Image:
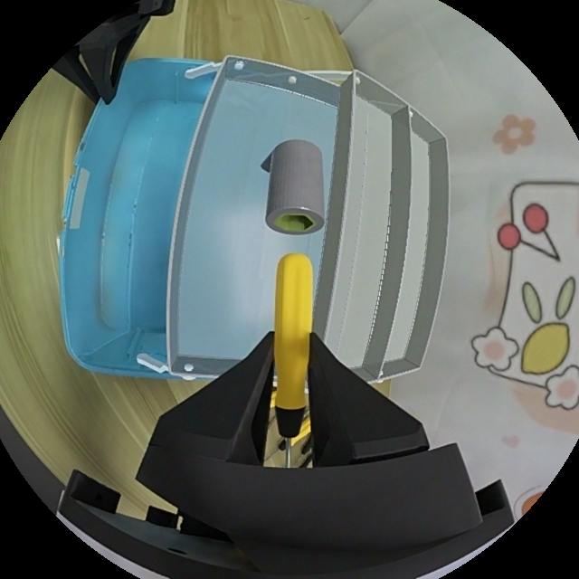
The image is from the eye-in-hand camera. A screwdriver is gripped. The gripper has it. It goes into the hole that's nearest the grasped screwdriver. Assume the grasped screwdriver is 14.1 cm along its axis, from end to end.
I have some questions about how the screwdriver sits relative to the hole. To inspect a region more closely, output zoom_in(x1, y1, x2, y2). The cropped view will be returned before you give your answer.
zoom_in(150, 140, 400, 390)
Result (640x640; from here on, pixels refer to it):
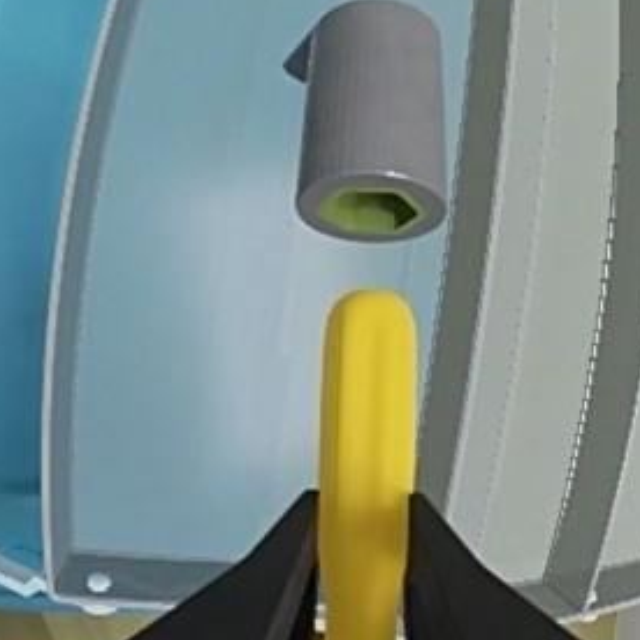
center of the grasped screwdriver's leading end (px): (370, 293)
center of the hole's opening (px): (371, 212)
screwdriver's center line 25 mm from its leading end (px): (367, 417)
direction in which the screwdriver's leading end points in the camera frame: [0.03, -0.99, 0.15]
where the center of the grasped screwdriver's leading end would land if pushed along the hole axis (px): (373, 216)
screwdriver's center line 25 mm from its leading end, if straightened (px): (366, 416)
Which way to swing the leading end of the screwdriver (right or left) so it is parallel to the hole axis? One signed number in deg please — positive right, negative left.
0
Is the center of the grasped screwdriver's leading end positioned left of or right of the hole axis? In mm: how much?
0.5 mm right
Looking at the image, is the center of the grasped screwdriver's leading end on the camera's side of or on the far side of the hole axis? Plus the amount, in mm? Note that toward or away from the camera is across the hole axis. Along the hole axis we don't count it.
1.7 mm to the far side
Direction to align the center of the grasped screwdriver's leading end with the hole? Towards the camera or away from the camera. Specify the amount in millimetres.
1.7 mm towards
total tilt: 2°
